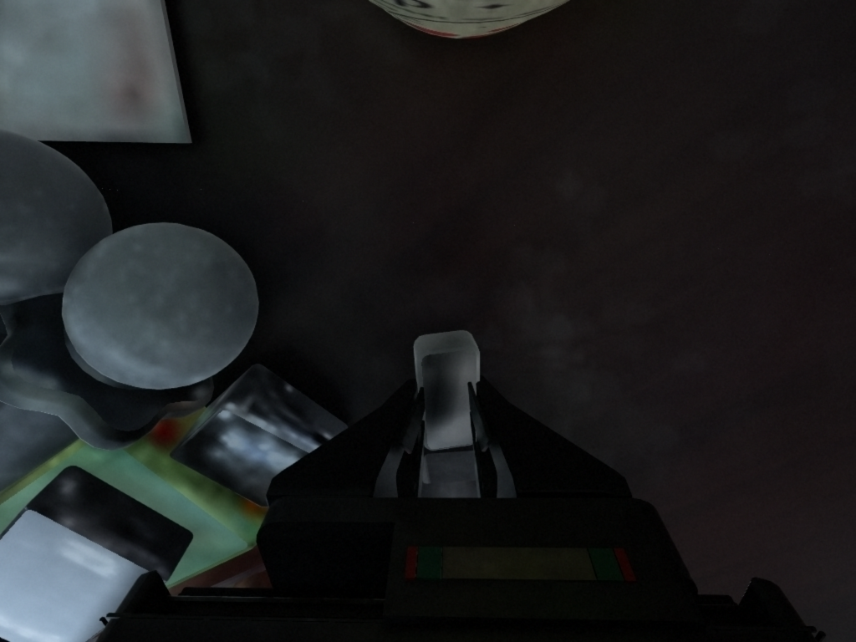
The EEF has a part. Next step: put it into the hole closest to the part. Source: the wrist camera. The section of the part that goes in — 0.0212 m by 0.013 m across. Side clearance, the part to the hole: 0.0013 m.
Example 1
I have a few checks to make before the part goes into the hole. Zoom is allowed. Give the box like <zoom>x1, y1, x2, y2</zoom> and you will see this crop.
<zoom>330, 350, 570, 590</zoom>
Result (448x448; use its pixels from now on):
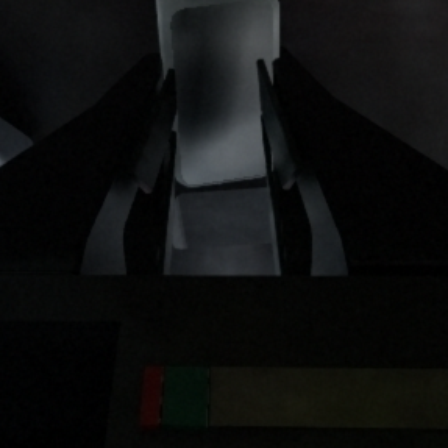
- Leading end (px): [222, 163]
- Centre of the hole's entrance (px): [229, 216]
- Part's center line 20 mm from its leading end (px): [218, 82]
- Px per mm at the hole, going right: 4.7
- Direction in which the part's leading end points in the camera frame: [0.06, 0.90, 0.43]
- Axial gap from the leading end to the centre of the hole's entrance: 14.9 mm
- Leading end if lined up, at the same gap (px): [221, 162]
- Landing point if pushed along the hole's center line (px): [230, 217]

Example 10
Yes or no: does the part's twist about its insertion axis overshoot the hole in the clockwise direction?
No

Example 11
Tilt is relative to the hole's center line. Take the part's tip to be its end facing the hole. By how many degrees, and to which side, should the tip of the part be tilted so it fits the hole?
4° to the right

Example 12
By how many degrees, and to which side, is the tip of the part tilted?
4° to the left

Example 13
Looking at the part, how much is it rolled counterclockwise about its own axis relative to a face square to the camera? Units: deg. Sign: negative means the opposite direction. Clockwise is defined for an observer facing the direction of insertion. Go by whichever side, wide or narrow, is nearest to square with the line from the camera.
8

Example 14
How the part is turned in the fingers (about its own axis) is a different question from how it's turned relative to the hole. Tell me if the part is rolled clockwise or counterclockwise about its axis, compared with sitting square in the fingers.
Counterclockwise
